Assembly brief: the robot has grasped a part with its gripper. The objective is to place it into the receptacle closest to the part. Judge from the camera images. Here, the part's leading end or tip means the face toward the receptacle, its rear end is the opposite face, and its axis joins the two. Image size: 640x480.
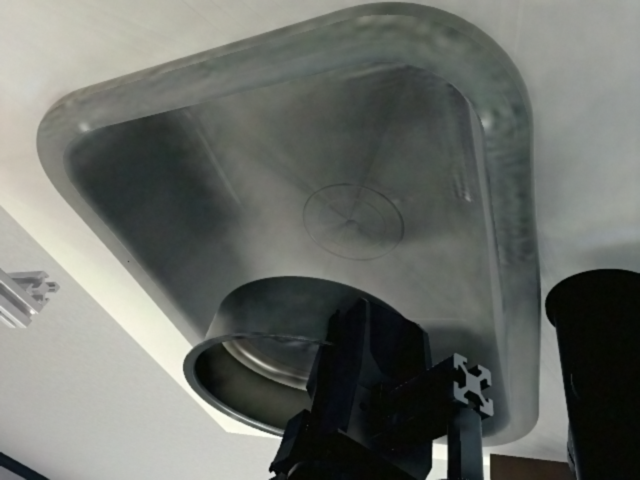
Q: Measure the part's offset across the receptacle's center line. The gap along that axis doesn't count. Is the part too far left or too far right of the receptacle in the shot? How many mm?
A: Right, 1.1 mm
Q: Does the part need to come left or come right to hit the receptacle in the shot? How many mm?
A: Left, 1.1 mm
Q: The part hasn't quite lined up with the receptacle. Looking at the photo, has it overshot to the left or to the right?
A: It has overshot to the right.
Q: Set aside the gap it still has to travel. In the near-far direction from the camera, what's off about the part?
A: It's too near the camera.
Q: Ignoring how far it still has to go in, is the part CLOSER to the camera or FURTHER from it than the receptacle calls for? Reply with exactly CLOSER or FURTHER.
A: CLOSER
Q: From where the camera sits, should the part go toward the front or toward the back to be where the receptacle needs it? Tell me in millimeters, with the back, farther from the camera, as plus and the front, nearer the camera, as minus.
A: +1.9 mm
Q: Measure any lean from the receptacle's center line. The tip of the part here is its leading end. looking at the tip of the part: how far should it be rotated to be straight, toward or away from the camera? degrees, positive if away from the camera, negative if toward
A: +2°
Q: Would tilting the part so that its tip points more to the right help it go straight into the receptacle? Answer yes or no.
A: yes
